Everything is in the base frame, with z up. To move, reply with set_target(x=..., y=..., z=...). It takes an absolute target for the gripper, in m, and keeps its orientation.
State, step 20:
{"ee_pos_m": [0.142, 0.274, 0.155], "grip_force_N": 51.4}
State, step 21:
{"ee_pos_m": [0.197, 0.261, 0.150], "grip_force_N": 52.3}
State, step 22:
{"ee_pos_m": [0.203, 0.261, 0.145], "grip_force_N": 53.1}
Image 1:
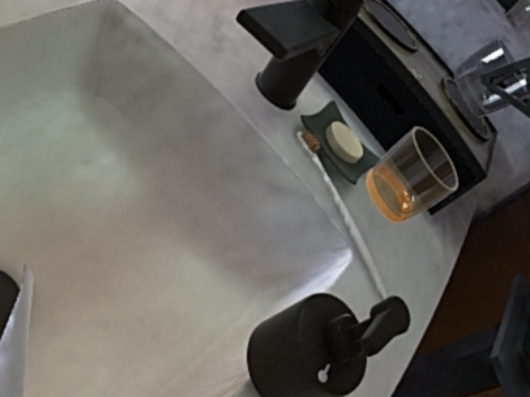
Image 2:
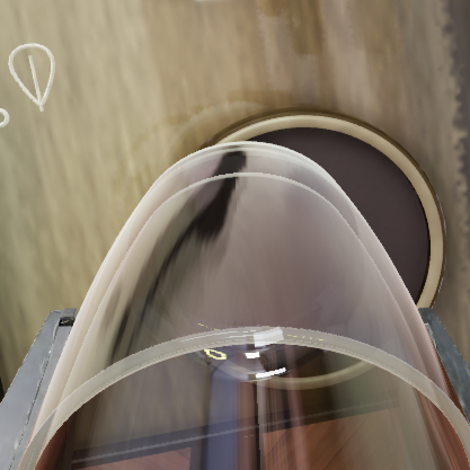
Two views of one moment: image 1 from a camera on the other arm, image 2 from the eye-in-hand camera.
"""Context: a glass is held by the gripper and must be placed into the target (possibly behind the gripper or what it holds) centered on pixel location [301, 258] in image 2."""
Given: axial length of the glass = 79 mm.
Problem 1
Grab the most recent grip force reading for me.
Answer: 53.1 N
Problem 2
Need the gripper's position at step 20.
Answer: [0.142, 0.274, 0.155]
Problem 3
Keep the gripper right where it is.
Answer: set_target(x=0.203, y=0.261, z=0.145)
